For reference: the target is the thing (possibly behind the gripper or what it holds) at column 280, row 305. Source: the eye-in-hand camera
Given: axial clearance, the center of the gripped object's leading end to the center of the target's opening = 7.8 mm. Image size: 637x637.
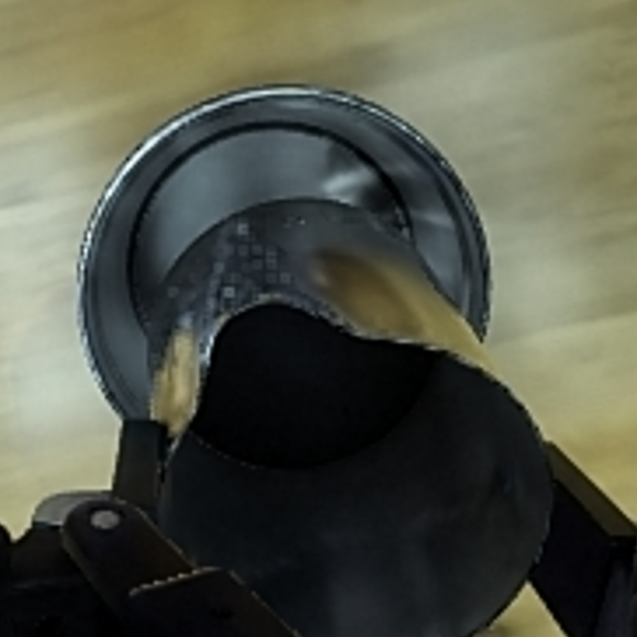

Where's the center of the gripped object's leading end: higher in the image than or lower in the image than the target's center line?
lower
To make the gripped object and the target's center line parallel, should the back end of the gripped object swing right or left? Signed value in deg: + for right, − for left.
-2
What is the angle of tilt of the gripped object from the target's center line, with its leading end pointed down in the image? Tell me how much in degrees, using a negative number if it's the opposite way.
-6
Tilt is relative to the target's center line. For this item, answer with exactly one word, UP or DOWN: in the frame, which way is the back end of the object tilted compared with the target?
DOWN
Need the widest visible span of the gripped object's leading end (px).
299 px
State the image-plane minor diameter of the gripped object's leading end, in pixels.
274 px
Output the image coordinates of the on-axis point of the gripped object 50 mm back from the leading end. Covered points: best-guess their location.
x=322, y=429
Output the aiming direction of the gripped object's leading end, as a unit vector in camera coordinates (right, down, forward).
[0.02, -0.38, 0.92]
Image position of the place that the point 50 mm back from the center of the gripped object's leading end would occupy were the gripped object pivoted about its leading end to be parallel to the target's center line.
x=315, y=405
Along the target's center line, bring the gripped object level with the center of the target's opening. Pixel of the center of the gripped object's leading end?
x=293, y=337
